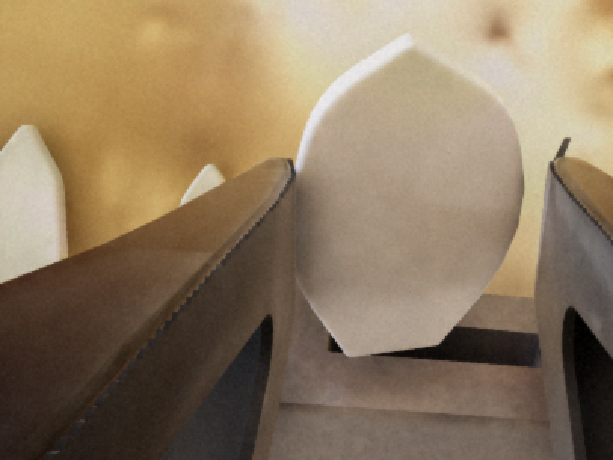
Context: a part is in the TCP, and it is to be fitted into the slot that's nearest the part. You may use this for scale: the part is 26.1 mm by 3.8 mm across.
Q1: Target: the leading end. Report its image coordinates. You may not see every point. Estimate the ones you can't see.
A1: (389, 347)
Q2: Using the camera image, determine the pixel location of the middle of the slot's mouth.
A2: (436, 341)
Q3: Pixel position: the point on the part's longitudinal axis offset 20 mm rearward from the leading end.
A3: (403, 213)
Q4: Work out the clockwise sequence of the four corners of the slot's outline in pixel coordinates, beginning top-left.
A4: (329, 315), (542, 332), (547, 368), (323, 351)
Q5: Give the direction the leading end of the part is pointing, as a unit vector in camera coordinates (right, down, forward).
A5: [-0.13, 0.88, 0.46]
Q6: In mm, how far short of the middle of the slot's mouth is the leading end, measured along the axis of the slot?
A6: 3.9 mm
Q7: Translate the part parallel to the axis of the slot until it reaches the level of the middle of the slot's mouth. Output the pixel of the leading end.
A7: (386, 369)
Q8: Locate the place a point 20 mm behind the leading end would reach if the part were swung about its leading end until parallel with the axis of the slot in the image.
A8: (404, 214)
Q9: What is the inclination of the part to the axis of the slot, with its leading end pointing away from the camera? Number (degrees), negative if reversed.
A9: -1
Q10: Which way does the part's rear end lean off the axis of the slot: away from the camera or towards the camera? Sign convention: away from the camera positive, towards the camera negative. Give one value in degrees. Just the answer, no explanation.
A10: +1
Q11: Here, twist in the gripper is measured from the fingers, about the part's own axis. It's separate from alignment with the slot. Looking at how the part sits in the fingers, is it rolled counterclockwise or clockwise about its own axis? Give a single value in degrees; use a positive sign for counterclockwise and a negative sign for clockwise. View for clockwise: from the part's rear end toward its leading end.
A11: +10
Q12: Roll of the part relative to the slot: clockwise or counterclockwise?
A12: counterclockwise
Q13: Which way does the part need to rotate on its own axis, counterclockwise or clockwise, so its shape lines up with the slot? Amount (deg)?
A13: 10° clockwise
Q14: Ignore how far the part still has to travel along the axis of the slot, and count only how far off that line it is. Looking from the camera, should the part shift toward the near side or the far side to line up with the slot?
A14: Far side
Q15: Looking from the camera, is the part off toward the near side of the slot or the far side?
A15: Near side
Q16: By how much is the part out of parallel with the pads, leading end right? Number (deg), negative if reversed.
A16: -3
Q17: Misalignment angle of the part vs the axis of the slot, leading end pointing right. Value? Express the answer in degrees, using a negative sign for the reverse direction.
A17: 0
